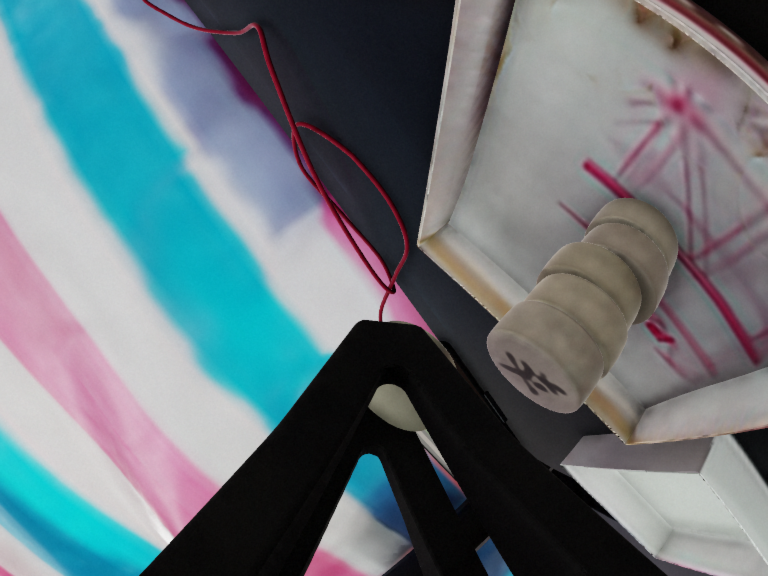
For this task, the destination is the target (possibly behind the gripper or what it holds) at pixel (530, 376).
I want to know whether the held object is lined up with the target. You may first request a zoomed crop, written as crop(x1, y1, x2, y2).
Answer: crop(330, 170, 650, 490)
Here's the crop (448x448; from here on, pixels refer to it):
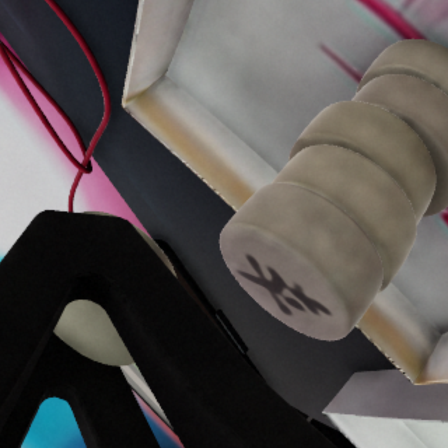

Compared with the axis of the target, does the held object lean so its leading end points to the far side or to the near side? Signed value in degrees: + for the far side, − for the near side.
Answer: 27

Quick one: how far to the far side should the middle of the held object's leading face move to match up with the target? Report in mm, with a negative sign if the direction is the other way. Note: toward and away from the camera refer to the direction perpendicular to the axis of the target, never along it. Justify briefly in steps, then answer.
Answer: Leading end at (117, 273), target at (280, 288)
Gap along the axis ≈ 13.2 mm
Pushed straight on, it lands at (167, 223)
Its miss has a component of 29.0 px to the far side
Scale that way ≈ 2.07 px/mm
Offset = 29.0 / 2.07 = 14.0 mm
So: -14.0

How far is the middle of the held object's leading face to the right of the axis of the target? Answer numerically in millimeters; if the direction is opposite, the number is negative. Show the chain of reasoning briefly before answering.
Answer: Leading end at (117, 273), target at (280, 288)
Gap along the axis ≈ 13.2 mm
Pushed straight on, it lands at (167, 223)
Its miss has a component of 126.9 px left
Scale that way ≈ 5.84 px/mm
Offset = 126.9 / 5.84 = 21.7 mm
So: -21.7

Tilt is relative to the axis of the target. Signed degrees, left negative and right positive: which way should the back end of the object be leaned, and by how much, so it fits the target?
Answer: -4°

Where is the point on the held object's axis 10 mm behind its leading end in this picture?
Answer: (83, 306)

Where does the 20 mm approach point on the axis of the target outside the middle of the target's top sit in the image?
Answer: (195, 385)

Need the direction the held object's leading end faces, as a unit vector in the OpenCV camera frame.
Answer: [0.60, -0.42, 0.68]

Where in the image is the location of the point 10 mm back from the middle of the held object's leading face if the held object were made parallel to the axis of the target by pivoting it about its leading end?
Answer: (76, 312)
